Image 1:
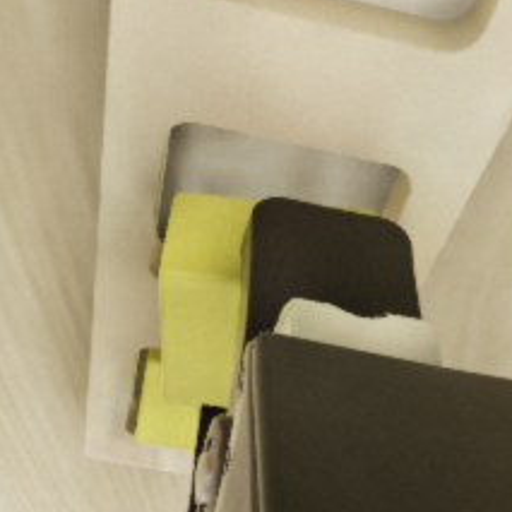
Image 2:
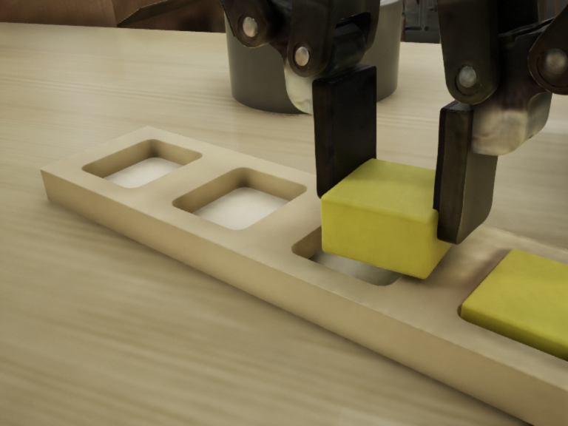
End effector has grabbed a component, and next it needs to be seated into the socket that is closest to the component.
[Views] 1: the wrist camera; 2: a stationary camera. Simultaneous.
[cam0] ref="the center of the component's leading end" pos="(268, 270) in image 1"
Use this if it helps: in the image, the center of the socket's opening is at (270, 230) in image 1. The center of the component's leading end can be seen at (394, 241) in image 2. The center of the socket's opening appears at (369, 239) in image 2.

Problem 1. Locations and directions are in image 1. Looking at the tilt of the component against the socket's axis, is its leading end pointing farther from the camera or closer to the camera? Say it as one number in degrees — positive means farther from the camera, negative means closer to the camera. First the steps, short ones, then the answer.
Leading end at (268, 270)
10 mm back along its center line: (266, 317)
If it were straight, that would be at (264, 317)
The difference has a component of 0.3 px closer to the camera
At about 4.27 px/mm, that's 0.3 / 4.27 = 0.1 mm
Its rear end leans asin(0.1 / 10) = 1° that way, so its leading end points farther from the camera
Final answer: +1
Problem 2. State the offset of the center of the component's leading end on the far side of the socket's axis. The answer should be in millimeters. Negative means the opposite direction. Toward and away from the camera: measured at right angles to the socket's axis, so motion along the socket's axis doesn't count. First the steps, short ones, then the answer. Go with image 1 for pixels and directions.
Image 1: leading end at (268, 270), socket at (270, 230)
Image 2: leading end at (394, 241), socket at (369, 239)
Let g be the gap along the axis, d the offset away from image 1's camera, and s the offset to the right in image 1
s ≈ 0.3 mm
In image 1 it looks 6.5 mm out along the axis: 0.68 g + 0.74 d = 6.5
In image 2 it looks -0.2 mm out along the axis: 0.85 g - 0.21 d + 0.47 s = -0.2
Solving: g = 1.4 mm, d = 7.5 mm
Final answer: +7.5
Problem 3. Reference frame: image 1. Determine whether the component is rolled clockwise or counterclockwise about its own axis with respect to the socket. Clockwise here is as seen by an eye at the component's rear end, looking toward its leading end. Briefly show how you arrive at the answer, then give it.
Across its leading end, its midline runs from (174, 262) to (362, 279)
Matched to the socket, that would run from (175, 254) to (359, 287)
So it's rolled about 7° counterclockwise
Final answer: counterclockwise
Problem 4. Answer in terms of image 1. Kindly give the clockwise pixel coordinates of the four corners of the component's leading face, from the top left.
(174, 188), (380, 207), (346, 339), (175, 324)
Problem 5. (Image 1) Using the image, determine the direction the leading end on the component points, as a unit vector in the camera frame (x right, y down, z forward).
[0.05, -0.74, 0.68]
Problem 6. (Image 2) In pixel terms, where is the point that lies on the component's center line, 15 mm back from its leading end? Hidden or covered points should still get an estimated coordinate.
(395, 193)
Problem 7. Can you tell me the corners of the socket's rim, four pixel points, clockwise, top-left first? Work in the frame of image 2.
(285, 250), (356, 200), (451, 230), (386, 289)
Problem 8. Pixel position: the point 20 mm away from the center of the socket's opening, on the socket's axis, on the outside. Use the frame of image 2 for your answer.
(370, 177)
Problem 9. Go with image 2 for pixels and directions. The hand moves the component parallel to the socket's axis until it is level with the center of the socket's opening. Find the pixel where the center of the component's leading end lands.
(394, 245)
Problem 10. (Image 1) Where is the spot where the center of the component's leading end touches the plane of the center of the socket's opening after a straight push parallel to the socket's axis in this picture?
(269, 264)
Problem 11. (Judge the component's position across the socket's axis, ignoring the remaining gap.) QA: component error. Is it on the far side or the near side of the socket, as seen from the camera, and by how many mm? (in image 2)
Near side, 2.6 mm
